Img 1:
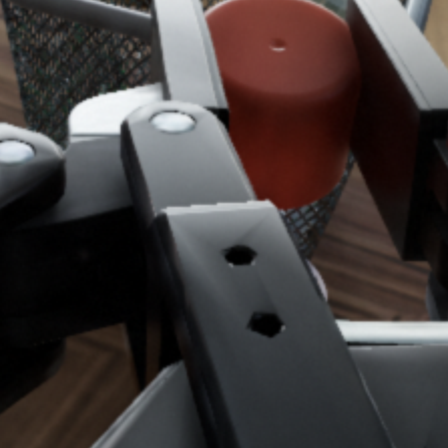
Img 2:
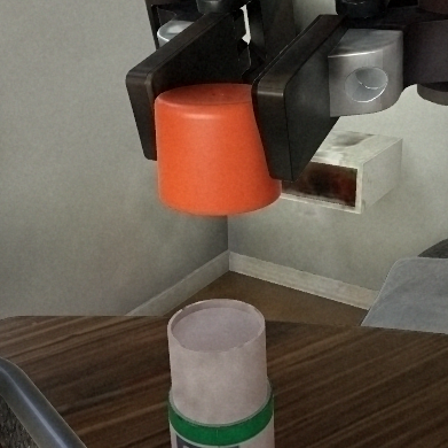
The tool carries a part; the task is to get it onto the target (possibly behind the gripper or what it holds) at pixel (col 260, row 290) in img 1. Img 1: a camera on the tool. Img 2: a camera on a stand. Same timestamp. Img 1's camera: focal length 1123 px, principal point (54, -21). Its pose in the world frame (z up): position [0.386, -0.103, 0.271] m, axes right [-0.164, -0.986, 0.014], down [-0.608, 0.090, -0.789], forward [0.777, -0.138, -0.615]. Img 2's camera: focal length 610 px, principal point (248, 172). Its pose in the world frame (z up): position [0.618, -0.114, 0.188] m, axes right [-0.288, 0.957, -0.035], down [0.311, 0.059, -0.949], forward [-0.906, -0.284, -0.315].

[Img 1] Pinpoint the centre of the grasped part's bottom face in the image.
(261, 146)
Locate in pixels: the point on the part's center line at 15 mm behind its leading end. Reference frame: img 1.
(272, 77)
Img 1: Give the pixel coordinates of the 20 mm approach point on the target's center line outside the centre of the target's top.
(275, 214)
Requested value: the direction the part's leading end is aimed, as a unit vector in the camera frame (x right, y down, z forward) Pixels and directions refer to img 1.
[0.00, 0.78, 0.62]
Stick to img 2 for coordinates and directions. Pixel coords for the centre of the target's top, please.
(216, 323)
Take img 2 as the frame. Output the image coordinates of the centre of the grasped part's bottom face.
(220, 192)
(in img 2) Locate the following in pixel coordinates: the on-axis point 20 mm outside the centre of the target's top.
(211, 247)
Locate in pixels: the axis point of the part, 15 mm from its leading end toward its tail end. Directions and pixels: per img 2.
(218, 124)
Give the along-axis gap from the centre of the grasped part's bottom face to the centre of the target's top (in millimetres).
34.3
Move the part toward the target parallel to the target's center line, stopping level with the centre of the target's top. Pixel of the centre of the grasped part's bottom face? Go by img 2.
(227, 330)
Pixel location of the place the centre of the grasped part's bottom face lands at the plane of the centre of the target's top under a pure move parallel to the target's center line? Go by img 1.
(236, 282)
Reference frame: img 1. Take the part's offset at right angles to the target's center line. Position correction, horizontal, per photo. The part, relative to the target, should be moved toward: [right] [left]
Right
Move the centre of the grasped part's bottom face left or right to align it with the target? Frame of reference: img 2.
Left
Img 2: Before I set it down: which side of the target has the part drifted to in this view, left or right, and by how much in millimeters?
Right, 2.6 millimeters
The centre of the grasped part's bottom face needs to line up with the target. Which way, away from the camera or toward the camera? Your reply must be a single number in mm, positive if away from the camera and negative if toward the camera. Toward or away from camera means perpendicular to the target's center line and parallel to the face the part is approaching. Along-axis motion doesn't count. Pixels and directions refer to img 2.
+3.4
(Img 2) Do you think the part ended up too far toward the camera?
Yes
